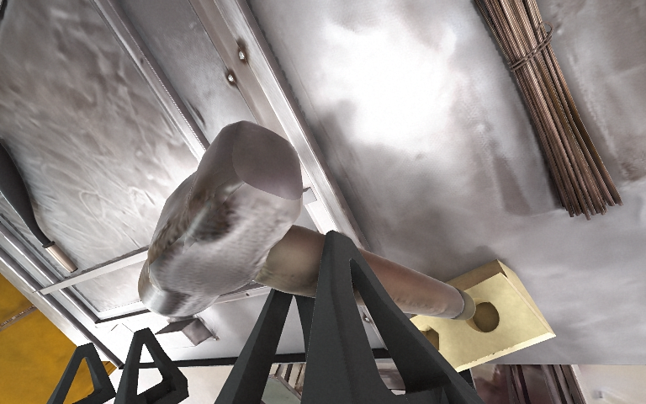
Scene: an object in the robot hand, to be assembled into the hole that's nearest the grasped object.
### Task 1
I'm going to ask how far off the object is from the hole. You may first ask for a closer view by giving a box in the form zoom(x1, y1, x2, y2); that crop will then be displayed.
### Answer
zoom(380, 220, 510, 350)
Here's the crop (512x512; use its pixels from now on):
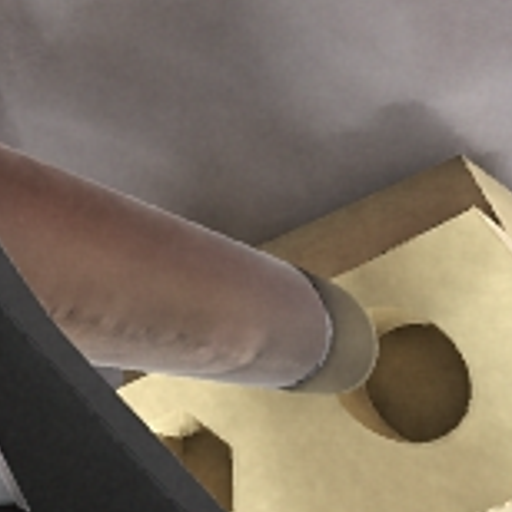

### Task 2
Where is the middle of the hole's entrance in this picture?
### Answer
[395, 372]

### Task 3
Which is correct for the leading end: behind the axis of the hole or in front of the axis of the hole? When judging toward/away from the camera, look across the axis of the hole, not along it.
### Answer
behind

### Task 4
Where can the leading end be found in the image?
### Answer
[317, 335]

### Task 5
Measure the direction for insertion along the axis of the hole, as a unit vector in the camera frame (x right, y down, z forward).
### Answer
[0.71, 0.40, 0.58]

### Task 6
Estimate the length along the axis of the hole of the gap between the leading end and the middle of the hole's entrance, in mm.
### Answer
18.1 mm

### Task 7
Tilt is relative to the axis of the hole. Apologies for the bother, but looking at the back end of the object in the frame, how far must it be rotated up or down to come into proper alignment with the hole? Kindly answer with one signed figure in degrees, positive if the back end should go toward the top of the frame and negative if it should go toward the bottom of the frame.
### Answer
+2°

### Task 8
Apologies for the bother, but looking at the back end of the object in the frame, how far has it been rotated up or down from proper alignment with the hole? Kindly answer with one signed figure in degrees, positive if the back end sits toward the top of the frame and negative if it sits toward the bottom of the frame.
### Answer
-2°

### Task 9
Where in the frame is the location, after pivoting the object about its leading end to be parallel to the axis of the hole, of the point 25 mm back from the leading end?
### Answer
[276, 318]

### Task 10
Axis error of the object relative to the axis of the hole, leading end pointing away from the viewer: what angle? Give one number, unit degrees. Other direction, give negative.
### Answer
1

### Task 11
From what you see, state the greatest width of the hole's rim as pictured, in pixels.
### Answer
156 px

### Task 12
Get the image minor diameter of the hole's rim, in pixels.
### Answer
124 px
